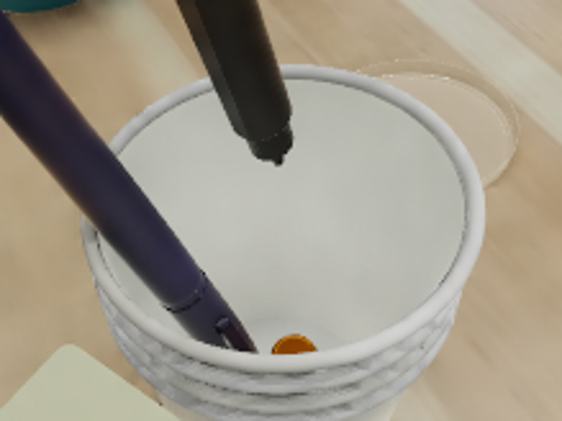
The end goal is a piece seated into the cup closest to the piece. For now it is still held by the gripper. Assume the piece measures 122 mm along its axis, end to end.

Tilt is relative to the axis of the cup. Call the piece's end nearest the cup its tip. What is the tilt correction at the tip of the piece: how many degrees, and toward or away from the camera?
10° toward the camera
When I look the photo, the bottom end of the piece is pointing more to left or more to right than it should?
right
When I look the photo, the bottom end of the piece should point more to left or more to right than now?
left
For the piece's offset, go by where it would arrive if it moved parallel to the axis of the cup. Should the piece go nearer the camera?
Yes
